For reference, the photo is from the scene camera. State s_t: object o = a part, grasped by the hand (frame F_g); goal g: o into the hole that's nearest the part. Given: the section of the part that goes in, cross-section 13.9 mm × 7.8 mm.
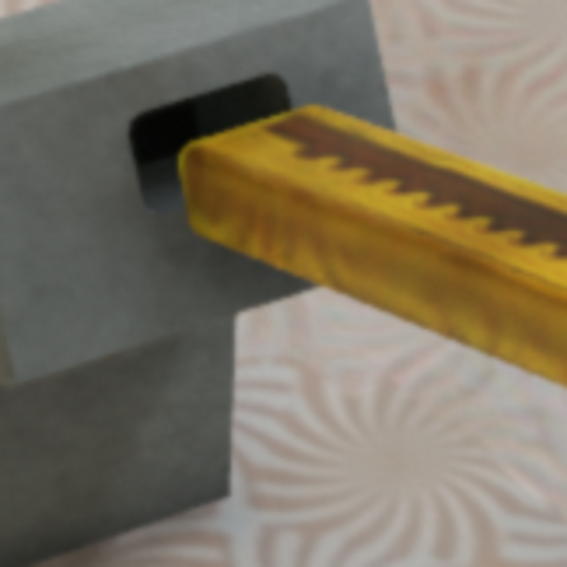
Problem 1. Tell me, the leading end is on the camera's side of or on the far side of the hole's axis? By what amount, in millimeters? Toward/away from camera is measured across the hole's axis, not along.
2.3 mm to the far side
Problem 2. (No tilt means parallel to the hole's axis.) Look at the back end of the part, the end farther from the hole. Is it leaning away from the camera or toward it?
Away
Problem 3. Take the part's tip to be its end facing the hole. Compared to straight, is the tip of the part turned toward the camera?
Yes
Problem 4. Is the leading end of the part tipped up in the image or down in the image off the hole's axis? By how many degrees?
4° up
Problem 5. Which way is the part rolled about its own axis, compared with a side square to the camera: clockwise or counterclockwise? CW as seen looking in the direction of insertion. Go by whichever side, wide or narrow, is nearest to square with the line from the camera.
Counterclockwise
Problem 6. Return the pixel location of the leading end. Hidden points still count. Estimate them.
(253, 167)
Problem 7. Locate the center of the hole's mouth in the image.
(215, 143)
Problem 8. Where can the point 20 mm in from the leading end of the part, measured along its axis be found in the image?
(371, 213)
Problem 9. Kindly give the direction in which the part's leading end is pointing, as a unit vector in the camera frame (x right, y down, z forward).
[-0.45, -0.21, 0.87]
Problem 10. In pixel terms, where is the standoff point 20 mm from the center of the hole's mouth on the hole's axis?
(326, 168)
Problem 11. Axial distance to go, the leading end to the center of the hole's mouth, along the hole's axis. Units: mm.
3.0 mm
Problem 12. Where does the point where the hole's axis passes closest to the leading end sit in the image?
(232, 147)
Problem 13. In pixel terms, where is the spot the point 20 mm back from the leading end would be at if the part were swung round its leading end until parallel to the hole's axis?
(366, 193)
